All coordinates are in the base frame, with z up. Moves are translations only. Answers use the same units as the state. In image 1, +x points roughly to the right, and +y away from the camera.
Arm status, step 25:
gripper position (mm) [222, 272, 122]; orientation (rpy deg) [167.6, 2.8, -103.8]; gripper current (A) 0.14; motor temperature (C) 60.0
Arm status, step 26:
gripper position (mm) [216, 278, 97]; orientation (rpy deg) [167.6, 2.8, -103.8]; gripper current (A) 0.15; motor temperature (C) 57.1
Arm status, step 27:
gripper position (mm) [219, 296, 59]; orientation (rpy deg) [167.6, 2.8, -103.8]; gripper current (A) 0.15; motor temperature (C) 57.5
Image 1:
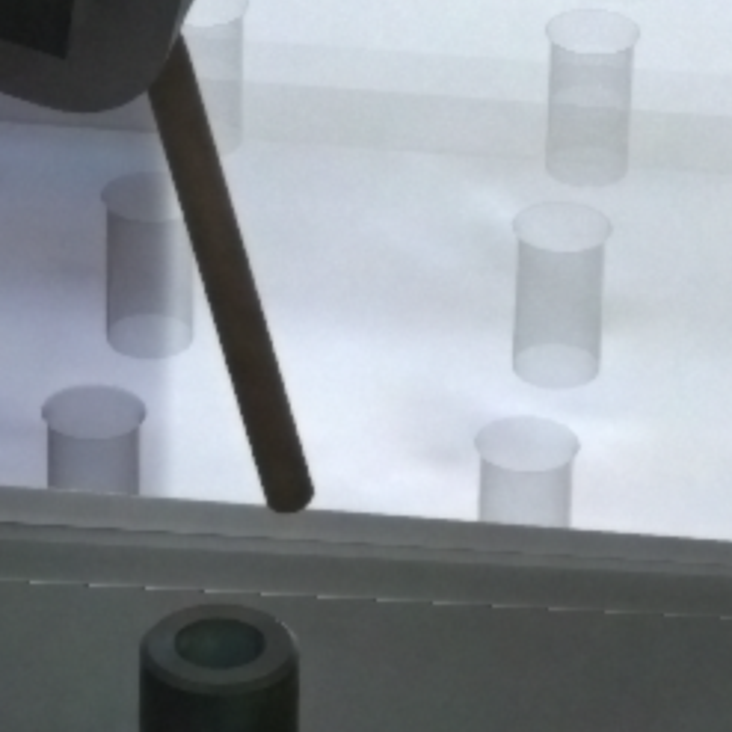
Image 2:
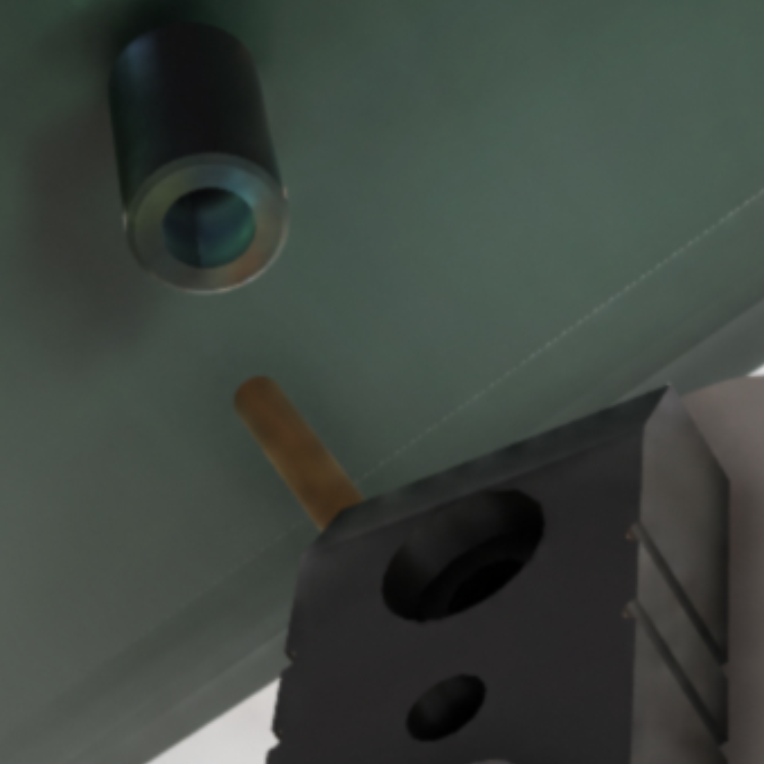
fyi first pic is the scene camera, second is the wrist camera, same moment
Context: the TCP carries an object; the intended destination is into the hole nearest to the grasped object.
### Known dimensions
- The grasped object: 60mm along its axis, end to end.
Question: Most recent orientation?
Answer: [167.6, 2.8, -103.8]
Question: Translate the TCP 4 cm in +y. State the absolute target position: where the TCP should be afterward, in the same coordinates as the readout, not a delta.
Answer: [219, 336, 59]
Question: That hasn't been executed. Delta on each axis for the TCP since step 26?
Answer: [3, 18, -38]
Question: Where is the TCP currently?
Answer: [219, 296, 59]
